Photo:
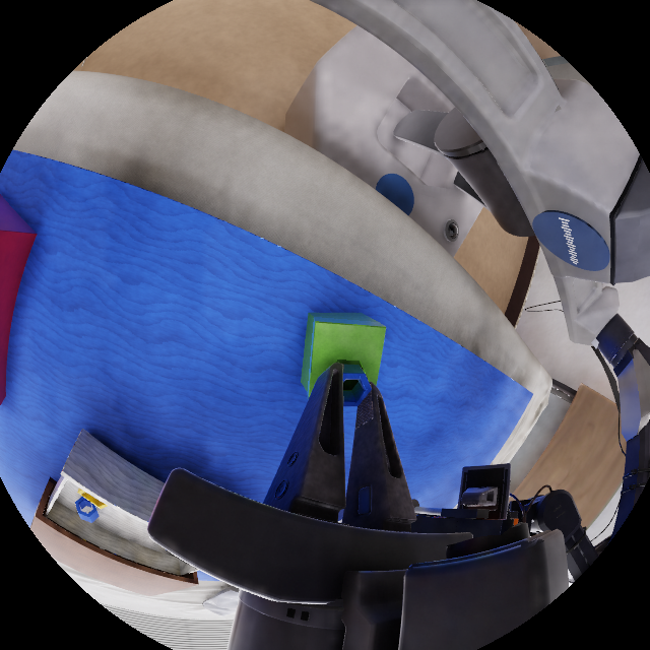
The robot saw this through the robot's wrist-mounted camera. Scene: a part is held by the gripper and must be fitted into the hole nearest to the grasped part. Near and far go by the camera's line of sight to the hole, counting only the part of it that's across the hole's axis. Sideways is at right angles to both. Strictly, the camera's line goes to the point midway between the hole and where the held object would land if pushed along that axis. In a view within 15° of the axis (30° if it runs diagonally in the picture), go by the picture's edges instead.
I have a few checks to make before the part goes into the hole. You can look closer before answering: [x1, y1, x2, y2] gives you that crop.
[290, 320, 400, 430]
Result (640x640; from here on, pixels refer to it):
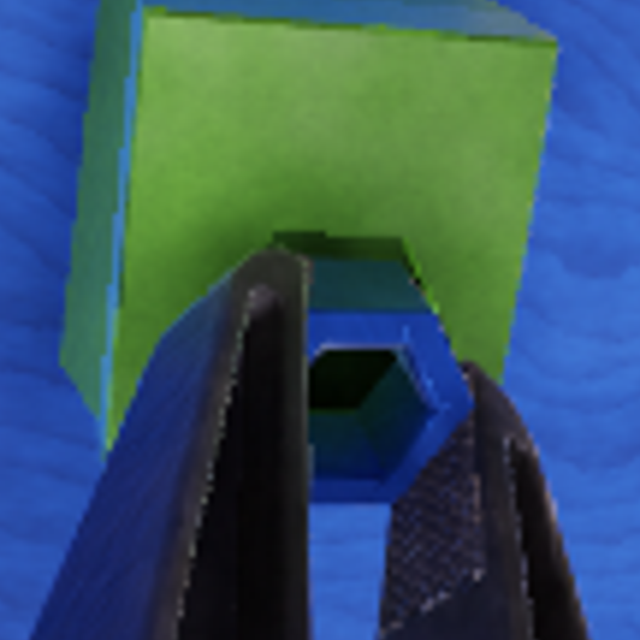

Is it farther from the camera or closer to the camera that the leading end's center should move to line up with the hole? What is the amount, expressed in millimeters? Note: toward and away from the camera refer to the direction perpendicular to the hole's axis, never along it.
Closer, 0.1 mm

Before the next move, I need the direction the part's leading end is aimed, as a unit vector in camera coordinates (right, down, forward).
[-0.15, -0.24, 0.96]

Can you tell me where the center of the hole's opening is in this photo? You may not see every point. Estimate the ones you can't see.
(328, 340)

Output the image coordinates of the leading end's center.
(325, 353)

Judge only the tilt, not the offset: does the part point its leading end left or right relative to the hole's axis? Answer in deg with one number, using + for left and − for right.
3

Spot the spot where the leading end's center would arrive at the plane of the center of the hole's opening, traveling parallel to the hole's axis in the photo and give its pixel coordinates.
(322, 344)

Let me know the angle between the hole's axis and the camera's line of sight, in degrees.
27 deg
